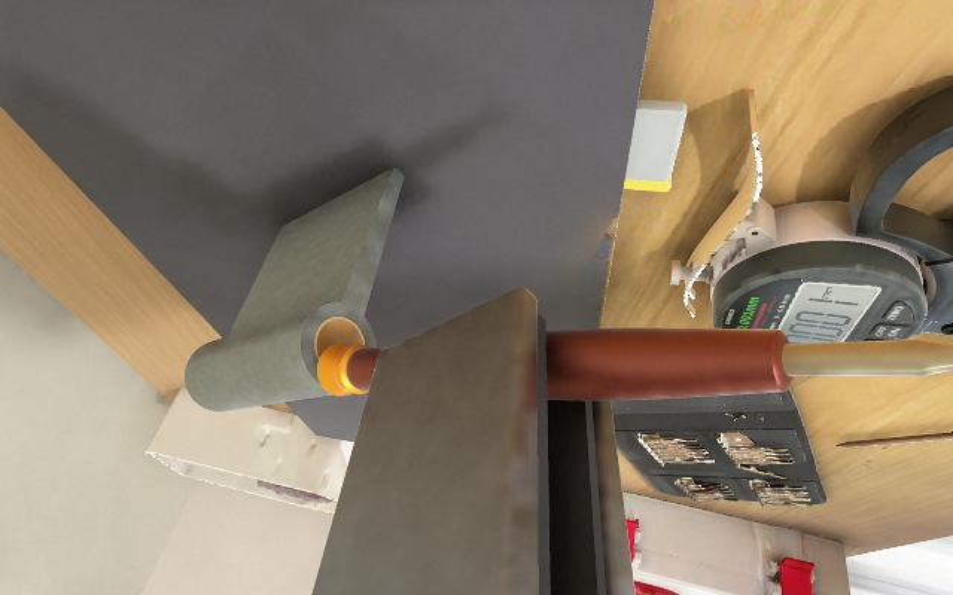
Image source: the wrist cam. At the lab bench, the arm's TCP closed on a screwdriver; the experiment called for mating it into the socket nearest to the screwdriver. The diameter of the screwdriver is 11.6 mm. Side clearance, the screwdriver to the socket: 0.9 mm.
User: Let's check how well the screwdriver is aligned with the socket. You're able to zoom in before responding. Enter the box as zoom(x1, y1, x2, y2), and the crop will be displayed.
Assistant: zoom(220, 290, 420, 490)
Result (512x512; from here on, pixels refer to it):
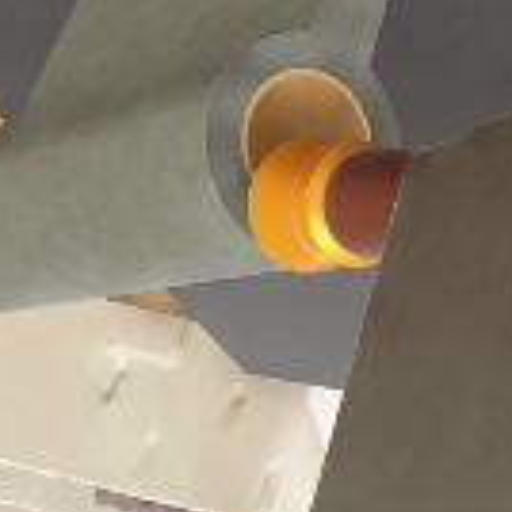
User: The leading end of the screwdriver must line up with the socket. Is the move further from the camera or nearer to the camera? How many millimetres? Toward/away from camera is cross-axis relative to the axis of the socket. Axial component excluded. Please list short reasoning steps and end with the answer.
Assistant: Leading end at (305, 204), socket at (309, 144)
Gap along the axis ≈ 6.4 mm
Pushed straight in, it lands at (262, 213)
Its miss has a component of 59.7 px nearer to the camera
Scale that way ≈ 9.18 px/mm
Offset = 59.7 / 9.18 = 6.5 mm
Answer: further, 6.5 mm
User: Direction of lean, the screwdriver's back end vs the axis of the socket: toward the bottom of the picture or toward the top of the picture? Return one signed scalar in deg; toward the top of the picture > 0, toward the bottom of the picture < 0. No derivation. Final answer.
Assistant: -5
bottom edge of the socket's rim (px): (324, 215)
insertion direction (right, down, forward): [-0.76, 0.20, 0.62]
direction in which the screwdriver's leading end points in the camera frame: [-0.70, 0.10, 0.70]
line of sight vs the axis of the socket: 37°
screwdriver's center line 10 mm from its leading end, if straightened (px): (377, 189)
